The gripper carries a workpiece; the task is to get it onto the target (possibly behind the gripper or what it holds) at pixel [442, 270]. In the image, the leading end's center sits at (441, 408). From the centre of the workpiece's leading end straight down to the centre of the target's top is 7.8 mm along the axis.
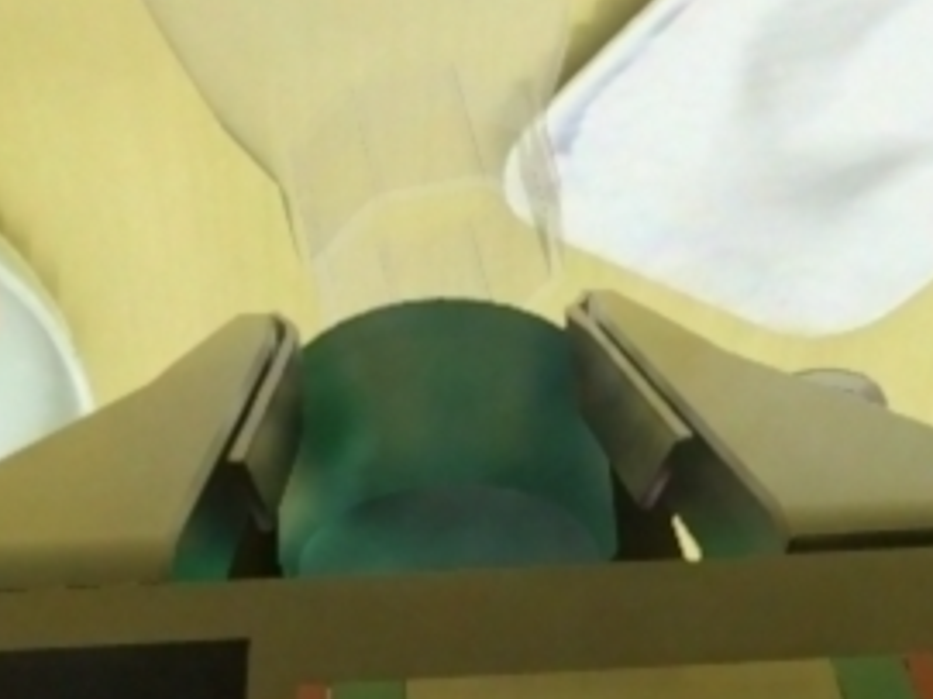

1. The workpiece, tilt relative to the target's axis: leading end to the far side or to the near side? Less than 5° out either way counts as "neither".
neither

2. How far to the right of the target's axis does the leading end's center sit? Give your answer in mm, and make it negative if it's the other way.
-3.2

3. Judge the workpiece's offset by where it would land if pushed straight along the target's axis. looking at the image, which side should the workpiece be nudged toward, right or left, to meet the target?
right

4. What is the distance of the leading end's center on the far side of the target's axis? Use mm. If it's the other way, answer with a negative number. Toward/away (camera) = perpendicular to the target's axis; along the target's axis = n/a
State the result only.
10.3

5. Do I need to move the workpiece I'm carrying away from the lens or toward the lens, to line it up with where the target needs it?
I need to move it toward the lens.

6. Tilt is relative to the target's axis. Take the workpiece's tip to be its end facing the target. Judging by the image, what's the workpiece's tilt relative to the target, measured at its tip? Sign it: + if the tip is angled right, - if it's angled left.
9°

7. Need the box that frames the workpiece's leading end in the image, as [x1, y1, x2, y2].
[273, 297, 609, 505]

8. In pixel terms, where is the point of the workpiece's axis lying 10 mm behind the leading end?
(445, 494)

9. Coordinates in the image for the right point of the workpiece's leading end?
(609, 387)

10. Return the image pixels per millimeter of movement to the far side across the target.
7.1

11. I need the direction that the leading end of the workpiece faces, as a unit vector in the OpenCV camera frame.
[-0.05, -0.81, 0.59]

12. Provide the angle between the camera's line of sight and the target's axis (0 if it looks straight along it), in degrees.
49

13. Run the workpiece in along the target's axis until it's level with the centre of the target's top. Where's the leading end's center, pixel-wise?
(426, 346)

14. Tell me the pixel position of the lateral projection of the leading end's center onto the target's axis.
(459, 333)

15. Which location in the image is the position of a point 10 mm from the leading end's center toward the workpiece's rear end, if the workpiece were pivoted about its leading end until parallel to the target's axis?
(462, 493)
